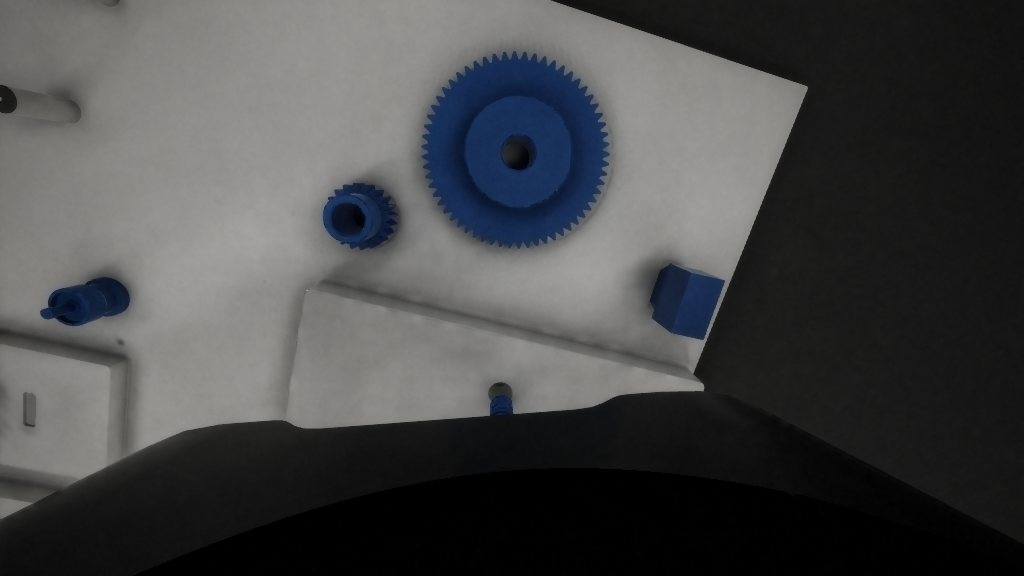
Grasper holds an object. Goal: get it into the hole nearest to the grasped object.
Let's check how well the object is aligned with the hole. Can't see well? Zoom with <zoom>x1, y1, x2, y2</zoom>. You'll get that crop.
<zoom>460, 360, 560, 460</zoom>
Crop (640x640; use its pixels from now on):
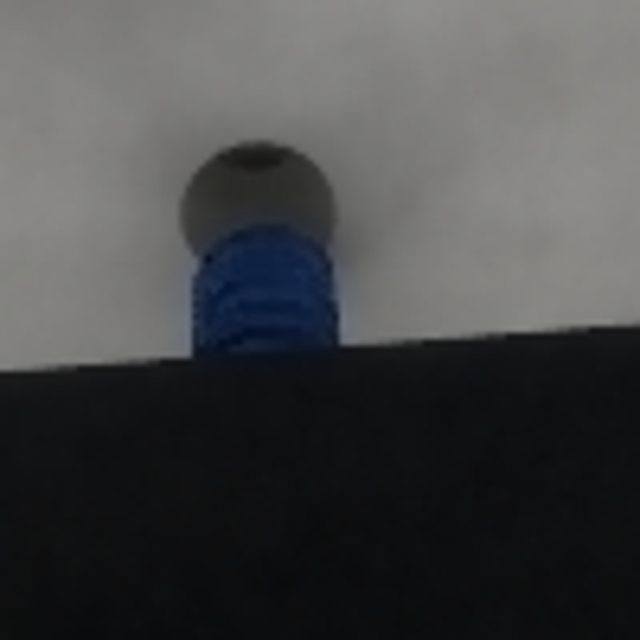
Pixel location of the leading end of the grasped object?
(264, 283)
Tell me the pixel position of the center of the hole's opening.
(258, 215)
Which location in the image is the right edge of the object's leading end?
(336, 279)
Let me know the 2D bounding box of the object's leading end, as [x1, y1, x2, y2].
[193, 219, 335, 346]
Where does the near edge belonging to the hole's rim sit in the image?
(255, 144)
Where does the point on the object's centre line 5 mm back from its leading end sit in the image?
(265, 331)
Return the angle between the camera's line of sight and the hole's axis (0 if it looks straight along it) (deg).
29
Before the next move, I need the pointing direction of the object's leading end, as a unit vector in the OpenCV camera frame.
[-0.04, -0.25, 0.97]
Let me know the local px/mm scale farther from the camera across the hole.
15.6
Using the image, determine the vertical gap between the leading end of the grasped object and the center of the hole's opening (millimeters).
3.1
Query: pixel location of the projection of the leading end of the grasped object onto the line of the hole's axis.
(259, 242)
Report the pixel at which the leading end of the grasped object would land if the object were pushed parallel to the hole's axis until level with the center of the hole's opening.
(262, 255)
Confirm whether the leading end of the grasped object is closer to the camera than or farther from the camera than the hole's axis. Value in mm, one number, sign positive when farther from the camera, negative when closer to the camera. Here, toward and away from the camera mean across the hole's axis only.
2.6
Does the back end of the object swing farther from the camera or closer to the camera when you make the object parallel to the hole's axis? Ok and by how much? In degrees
1 degree closer
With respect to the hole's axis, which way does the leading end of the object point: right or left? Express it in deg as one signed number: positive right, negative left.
0
